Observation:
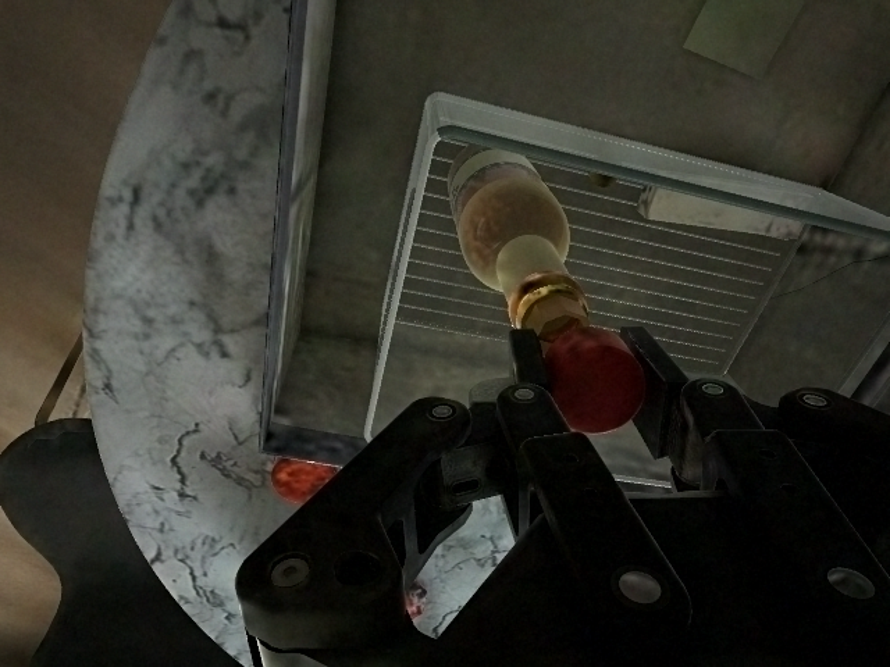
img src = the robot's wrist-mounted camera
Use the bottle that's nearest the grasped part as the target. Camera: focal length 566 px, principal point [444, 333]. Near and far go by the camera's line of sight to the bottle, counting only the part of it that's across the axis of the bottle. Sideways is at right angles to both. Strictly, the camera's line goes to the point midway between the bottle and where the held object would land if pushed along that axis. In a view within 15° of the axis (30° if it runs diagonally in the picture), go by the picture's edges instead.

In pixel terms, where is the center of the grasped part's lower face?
[586, 369]

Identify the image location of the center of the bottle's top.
[562, 338]

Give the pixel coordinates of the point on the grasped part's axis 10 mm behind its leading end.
[595, 385]

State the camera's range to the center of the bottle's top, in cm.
17.9 cm

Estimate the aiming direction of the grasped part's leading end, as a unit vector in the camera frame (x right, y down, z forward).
[0.00, -0.36, 0.93]

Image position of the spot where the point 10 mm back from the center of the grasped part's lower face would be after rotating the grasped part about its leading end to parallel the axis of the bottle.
[597, 391]

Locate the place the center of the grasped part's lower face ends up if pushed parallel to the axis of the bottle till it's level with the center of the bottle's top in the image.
[564, 324]

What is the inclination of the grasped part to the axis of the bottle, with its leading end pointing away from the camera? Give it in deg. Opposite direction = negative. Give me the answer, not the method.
10

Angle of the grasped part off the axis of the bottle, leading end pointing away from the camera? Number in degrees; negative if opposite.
10

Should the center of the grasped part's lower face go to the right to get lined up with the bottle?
No

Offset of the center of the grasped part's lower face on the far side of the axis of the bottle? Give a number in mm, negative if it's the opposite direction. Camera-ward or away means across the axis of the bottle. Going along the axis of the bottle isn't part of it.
-4.2

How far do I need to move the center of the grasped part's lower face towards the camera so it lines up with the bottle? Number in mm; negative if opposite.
-4.2
